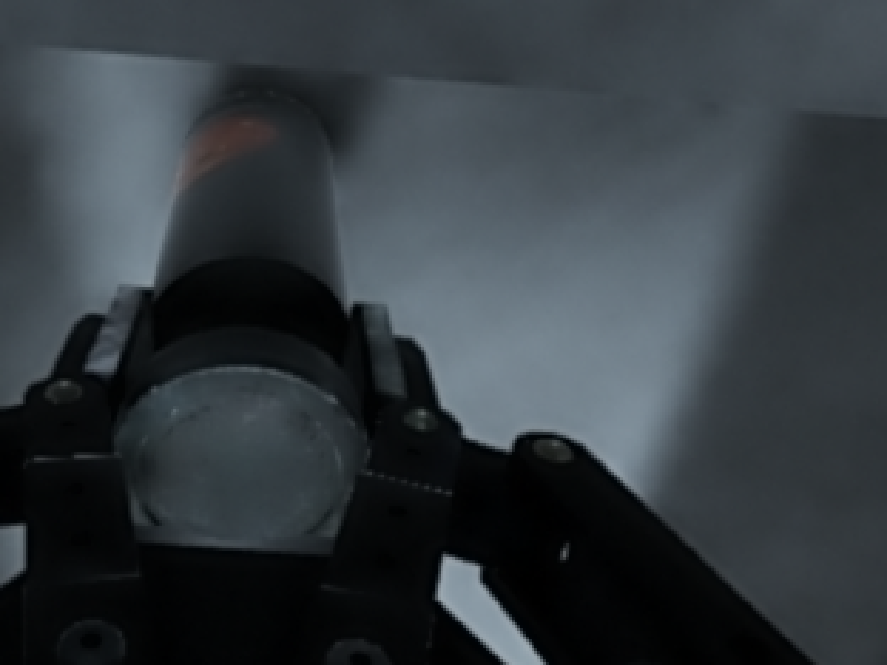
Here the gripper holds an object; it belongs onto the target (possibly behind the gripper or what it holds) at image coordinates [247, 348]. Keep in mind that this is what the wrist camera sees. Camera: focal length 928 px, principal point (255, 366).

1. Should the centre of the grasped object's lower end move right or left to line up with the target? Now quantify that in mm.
Right, 0.5 mm

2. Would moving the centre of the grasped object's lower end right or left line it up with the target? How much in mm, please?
Right, 0.5 mm

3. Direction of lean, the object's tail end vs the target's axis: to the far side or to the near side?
Near side

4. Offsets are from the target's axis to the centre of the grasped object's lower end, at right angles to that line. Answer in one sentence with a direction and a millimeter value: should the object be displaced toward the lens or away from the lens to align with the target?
It should be displaced 2.1 mm away from the lens.
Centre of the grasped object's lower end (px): (240, 432)
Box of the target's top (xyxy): [142, 255, 352, 430]
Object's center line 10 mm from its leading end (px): (238, 469)
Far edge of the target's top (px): (243, 430)
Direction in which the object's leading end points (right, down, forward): [0.01, -0.52, 0.85]
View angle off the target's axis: 34.1°
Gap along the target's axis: 28.2 mm
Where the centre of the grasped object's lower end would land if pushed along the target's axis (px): (244, 339)
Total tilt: 3.7°
